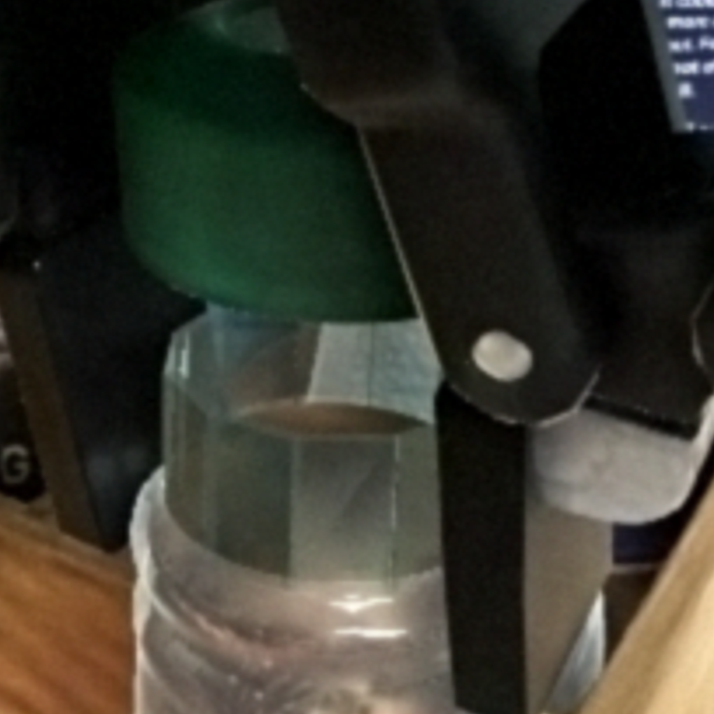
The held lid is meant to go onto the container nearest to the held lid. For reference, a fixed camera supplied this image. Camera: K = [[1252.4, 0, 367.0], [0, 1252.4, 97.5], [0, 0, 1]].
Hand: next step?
Swing the held lid's back end 5 degrees away from the camera, pivoting on its bottom. Move the held lid 2.6 mm away from the camera. Then guide it straight on.
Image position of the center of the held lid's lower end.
(340, 220)
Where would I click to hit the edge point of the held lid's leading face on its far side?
(343, 143)
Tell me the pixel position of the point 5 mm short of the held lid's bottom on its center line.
(341, 170)
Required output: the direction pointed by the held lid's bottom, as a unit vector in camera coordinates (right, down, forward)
[-0.03, 0.94, 0.33]
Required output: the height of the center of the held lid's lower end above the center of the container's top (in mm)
14.9
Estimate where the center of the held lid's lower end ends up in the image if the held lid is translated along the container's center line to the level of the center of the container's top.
(335, 366)
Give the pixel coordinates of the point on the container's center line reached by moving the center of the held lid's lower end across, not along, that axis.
(346, 211)
